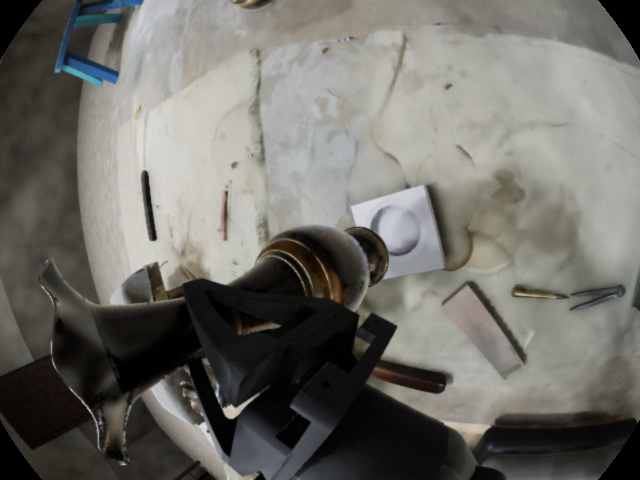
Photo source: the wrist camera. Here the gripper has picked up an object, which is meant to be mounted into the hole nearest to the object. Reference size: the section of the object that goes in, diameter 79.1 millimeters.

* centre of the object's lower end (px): (360, 257)
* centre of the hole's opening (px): (394, 230)
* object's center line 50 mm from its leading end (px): (341, 265)
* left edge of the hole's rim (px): (370, 228)
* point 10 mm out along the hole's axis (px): (393, 232)
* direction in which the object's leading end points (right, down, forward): [0.54, -0.12, 0.83]
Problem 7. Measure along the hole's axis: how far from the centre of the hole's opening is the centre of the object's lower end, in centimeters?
Can't tell exactly at this size: about 6.70 to 10.80 cm. A closer look would settle it.
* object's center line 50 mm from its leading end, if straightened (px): (344, 269)
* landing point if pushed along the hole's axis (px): (380, 240)
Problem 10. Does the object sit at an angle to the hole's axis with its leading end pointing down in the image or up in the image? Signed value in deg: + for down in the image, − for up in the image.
5
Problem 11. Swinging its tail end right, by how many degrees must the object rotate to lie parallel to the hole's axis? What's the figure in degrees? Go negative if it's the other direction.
4
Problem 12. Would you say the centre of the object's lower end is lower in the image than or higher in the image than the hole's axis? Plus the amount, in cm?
lower, 1.86 cm
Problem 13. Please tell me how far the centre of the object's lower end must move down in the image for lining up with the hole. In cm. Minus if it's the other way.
-1.86
